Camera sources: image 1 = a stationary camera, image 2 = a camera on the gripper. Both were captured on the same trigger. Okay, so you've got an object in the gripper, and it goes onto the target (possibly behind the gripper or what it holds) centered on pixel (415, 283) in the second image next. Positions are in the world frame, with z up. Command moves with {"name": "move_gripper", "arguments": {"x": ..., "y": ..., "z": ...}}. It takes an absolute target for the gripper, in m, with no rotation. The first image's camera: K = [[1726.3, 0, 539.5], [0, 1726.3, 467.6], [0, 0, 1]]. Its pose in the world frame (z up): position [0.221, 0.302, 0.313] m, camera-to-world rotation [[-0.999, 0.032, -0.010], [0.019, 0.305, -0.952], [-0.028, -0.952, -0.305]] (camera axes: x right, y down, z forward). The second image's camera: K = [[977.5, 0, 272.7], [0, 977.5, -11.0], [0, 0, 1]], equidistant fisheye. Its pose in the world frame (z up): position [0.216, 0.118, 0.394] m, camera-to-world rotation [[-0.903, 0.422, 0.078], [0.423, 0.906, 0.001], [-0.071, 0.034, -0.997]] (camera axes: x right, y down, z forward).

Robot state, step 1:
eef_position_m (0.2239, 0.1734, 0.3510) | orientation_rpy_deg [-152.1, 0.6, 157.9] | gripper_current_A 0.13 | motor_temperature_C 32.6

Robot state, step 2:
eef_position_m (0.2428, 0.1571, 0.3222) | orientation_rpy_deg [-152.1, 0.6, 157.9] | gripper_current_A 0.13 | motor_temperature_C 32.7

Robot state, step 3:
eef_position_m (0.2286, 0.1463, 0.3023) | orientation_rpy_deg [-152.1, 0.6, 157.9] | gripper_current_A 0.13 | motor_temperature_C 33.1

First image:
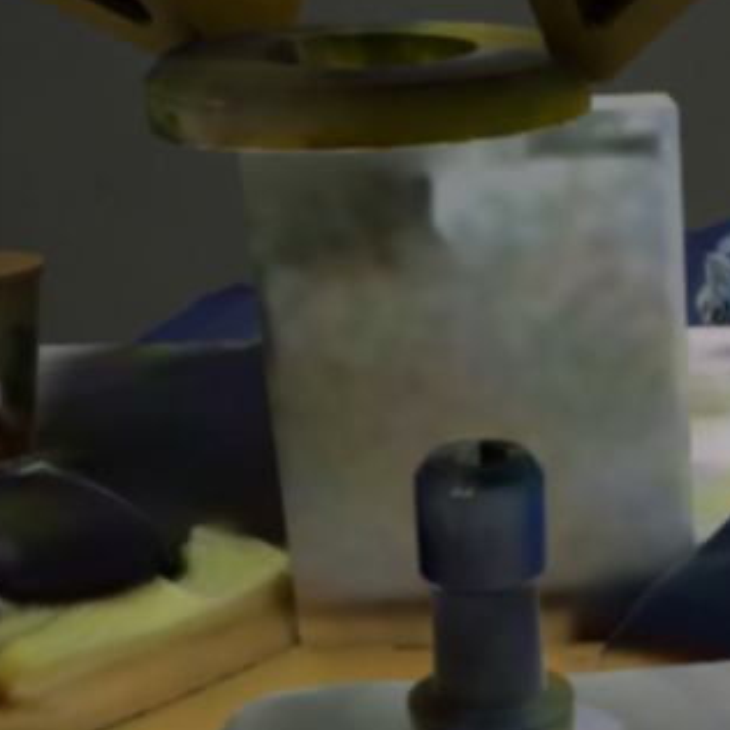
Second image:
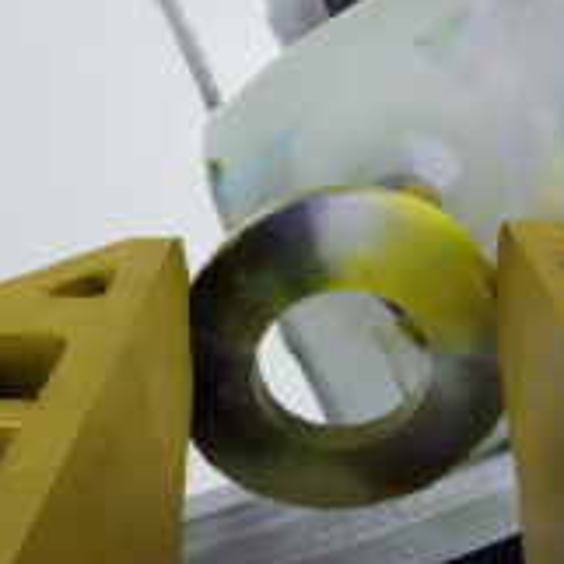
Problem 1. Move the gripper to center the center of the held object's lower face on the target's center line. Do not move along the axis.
{"name": "move_gripper", "arguments": {"x": 0.2205, "y": 0.1525, "z": 0.3023}}

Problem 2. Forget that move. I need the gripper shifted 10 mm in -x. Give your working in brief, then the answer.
Now at (0.2286, 0.1463, 0.3023)
Move by (-0.0100, 0.0000, 0.0000)
x: 0.2286 - 0.0100 = 0.2186
y: 0.1463 + 0.0000 = 0.1463
z: 0.3023 + 0.0000 = 0.3023
Answer: {"name": "move_gripper", "arguments": {"x": 0.2186, "y": 0.1463, "z": 0.3023}}

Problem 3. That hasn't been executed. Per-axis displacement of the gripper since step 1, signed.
(0.0047, -0.0271, -0.0487)
